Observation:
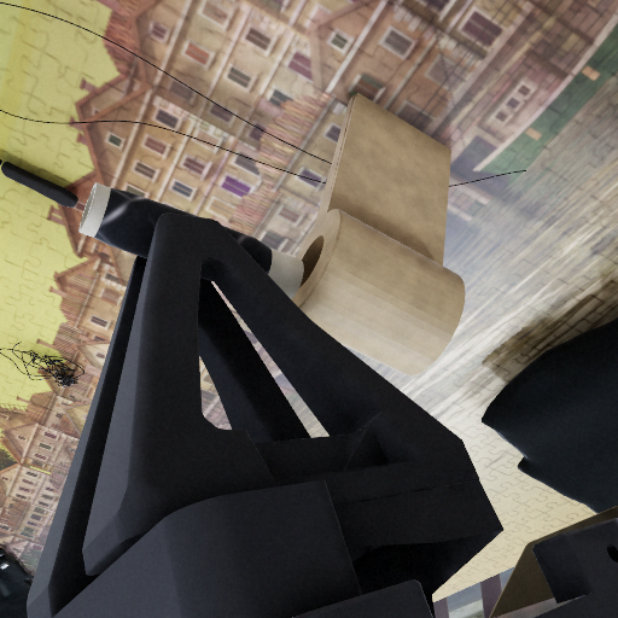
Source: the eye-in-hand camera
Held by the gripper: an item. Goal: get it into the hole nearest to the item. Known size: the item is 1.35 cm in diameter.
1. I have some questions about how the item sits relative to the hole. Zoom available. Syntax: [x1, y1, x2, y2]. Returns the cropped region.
[90, 160, 330, 400]
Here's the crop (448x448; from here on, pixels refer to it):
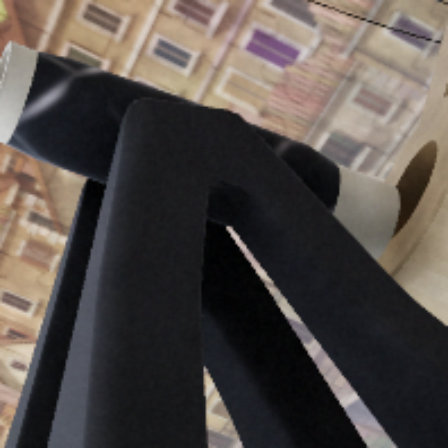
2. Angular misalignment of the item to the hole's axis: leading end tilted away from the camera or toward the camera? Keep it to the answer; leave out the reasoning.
Away
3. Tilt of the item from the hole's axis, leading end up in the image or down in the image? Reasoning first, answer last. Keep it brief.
Leading end at [377, 224]
50 mm back along its center line: [13, 94]
If it were straight, that would be at [29, 51]
The difference has a component of 43.0 px down in the image
At about 8.22 px/mm, that's 43.0 / 8.22 = 5.2 mm
Its tail end leans asin(5.2 / 50) = 6° that way, so its leading end points up in the image
Final answer: Up
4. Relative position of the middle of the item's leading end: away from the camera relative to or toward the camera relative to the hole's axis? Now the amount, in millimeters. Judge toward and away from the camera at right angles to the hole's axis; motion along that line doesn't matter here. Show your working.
Leading end at [377, 224], hole at [408, 190]
Gap along the axis ≈ 2.9 mm
Pushed straight in, it lands at [395, 233]
Its miss has a component of 7.7 px toward the camera
Scale that way ≈ 1.84 px/mm
Offset = 7.7 / 1.84 = 4.2 mm
Final answer: 4.2 mm toward
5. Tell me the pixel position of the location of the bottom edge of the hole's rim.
[383, 240]
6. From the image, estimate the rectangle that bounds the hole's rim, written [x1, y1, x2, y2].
[381, 140, 437, 240]
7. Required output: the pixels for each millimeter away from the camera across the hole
1.8
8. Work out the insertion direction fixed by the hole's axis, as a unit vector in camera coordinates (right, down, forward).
[0.86, 0.42, 0.28]
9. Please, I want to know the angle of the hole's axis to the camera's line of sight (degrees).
75
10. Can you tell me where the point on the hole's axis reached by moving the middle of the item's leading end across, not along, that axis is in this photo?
[391, 181]
